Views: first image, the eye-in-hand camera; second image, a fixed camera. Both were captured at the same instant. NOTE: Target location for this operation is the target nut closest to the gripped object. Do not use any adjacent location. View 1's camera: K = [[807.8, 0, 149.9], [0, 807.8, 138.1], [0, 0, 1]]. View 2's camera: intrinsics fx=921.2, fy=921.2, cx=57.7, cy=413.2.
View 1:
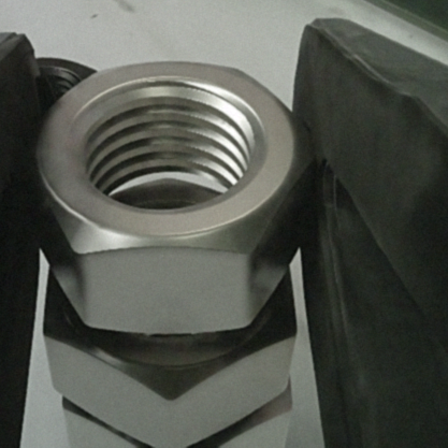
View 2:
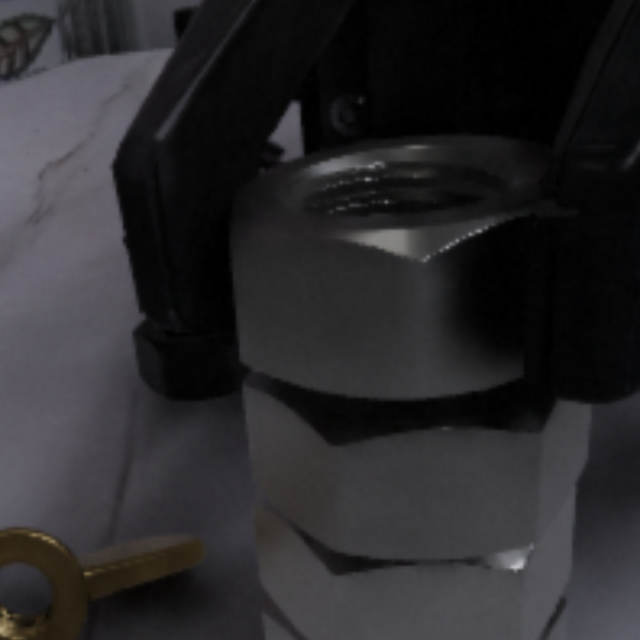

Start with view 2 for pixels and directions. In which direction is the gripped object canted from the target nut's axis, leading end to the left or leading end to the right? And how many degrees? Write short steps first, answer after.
Leading end at [398, 330]
10 mm back along its center line: [398, 204]
If it were straight, that would be at [395, 204]
The difference has a component of 2.8 px to the right
At about 14.78 px/mm, that's 2.8 / 14.78 = 0.2 mm
Its rear end leans asin(0.2 / 10) = 1° that way, so its leading end points to the left
=> Left, 1 degree
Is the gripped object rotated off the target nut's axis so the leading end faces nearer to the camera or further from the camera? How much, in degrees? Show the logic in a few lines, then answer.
If it were straight, the gripped object would be seen about 66° from end-on
It's seen about 65° from end-on
Its rear end leans 66 - 65 = 1° nearer to the camera, so its leading end points further from the camera
=> Further, 1 degree
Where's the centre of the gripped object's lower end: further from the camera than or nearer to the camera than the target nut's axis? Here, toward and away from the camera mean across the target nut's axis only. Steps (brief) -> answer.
View 2: leading end at [398, 330], target nut at [410, 353]
View 1: leading end at [169, 232], target nut at [167, 263]
Let g be the gap along the axis, d the offset away from view 2's camera, and s the offset to the right in view 2
s ≈ -0.9 mm
In view 2 it looks 1.8 mm out along the axis: 0.9 g + 0.43 d = 1.8
In view 1 it looks 2.9 mm out along the axis: 0.63 g - 0.71 d - 0.3 s = 2.9
Solving: g = 2.6 mm, d = -1.4 mm
=> Nearer
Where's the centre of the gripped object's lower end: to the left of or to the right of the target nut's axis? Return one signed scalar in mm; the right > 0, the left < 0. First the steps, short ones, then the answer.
Leading end at [398, 330], target nut at [410, 353]
Gap along the axis ≈ 2.7 mm
Pushed straight on, it lands at [399, 361]
Its miss has a component of 11.5 px to the left
Scale that way ≈ 13.51 px/mm
Offset = 11.5 / 13.51 = 0.9 mm
=> -0.9
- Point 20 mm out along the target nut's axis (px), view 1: [165, 103]
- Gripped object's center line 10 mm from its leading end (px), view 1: [166, 156]
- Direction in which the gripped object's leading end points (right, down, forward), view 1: [0.04, 0.74, 0.67]
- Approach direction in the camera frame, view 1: [0.02, 0.74, 0.67]
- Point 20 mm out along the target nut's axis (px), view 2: [406, 95]
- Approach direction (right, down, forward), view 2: [0.19, 0.87, 0.45]
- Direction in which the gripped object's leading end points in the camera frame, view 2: [0.17, 0.87, 0.46]
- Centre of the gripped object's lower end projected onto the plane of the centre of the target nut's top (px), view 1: [169, 250]
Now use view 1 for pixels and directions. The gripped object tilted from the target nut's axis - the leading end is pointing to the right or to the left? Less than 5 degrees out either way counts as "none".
none
